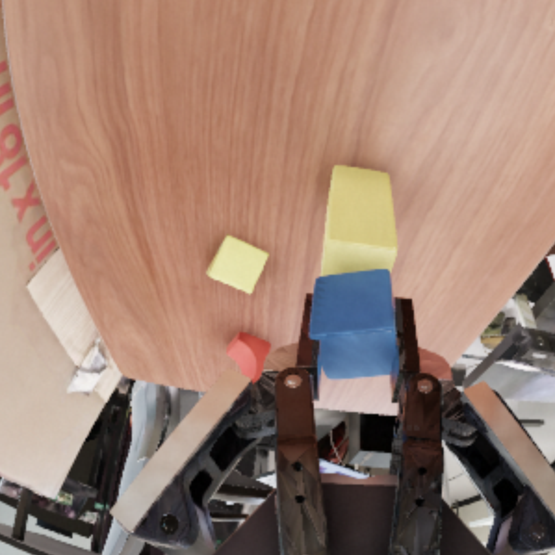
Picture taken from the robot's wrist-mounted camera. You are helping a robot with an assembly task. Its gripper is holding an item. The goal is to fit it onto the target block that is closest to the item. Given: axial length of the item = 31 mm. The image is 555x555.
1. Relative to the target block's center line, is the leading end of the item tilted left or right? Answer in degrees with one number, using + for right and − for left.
0.2
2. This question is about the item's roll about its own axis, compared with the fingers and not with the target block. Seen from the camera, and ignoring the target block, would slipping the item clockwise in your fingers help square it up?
Yes
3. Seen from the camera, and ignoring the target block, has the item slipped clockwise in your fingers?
No
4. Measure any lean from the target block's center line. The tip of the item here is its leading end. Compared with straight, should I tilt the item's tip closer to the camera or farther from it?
Closer to the camera.
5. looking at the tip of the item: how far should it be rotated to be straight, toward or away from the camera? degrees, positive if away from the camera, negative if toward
-3.4°
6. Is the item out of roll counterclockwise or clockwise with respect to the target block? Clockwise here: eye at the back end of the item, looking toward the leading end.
Counterclockwise
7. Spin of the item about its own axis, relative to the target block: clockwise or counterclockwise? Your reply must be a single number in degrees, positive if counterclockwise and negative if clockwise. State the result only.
19.3
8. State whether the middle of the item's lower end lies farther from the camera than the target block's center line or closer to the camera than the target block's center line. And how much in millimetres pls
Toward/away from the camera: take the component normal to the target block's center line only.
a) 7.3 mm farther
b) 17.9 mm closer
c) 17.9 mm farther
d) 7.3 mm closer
a
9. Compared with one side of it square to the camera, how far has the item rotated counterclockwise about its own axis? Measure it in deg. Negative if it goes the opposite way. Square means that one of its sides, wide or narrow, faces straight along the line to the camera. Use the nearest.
9.5
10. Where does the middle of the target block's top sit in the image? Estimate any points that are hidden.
(357, 271)
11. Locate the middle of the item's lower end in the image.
(357, 296)
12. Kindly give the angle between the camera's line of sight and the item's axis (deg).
46.5°
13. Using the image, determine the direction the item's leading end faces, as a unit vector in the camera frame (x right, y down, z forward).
[0.00, -0.76, 0.65]
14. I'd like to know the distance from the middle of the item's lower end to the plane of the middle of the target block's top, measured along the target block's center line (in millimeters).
7.8 mm
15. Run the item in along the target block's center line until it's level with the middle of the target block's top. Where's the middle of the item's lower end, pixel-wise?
(357, 283)
